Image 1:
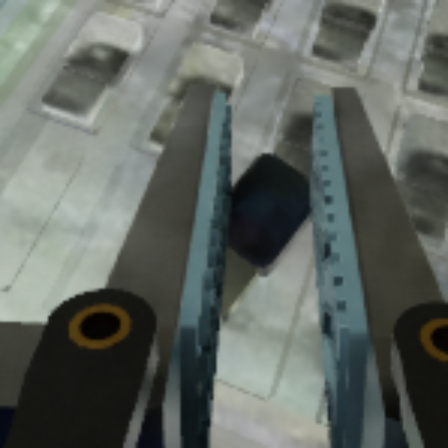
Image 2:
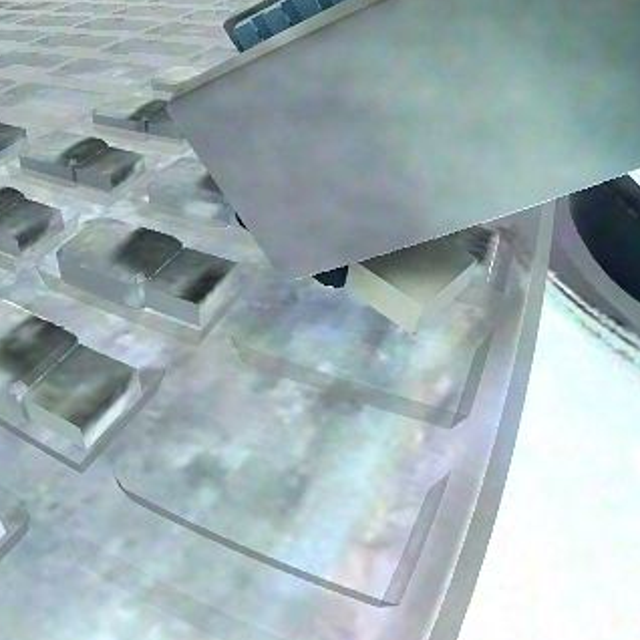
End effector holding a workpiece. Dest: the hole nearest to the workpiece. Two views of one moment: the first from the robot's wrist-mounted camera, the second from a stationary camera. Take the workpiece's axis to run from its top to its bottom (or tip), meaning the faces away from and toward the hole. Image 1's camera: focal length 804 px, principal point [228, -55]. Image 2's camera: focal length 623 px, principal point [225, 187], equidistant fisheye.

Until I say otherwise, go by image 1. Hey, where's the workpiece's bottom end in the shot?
[248, 240]
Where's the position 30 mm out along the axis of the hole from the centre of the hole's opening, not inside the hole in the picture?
[264, 219]
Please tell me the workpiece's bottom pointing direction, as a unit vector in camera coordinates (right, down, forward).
[0.04, 0.64, 0.77]
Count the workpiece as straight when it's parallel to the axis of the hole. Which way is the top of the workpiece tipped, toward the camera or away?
toward
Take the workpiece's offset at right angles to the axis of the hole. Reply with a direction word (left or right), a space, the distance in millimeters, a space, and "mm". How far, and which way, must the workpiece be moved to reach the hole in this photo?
right 2 mm
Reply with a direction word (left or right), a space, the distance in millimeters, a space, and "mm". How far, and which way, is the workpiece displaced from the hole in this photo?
left 2 mm
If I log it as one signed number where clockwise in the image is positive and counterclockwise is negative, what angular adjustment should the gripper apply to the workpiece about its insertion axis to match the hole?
-19°
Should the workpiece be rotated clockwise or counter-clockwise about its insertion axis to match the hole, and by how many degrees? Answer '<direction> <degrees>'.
counter-clockwise 19
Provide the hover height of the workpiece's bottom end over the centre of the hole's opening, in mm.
14 mm
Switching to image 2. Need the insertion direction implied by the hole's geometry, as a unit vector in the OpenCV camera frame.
[0.04, 0.88, 0.47]
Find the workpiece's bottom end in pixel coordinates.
[345, 256]
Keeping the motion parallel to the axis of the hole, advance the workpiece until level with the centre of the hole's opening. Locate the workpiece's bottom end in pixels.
[338, 339]
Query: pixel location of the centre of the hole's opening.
[366, 332]
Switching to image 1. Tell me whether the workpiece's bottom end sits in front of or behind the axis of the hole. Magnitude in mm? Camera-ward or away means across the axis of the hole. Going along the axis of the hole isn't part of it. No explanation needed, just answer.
behind, 4 mm
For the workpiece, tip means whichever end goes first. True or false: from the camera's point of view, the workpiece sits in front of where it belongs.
False
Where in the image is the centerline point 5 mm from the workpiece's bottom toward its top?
[248, 231]
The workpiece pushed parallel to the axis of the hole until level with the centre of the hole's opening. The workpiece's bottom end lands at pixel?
[244, 273]
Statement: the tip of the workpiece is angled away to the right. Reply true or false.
true
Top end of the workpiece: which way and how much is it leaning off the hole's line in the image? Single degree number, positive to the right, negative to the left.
-4°
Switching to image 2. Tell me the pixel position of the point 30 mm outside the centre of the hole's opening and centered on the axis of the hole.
[386, 135]
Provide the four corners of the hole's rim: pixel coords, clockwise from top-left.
[285, 266], [495, 321], [468, 415], [225, 339]
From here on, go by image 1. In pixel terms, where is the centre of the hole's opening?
[253, 293]
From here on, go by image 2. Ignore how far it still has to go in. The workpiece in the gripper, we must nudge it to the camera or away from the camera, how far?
Away from the camera, 2 mm.
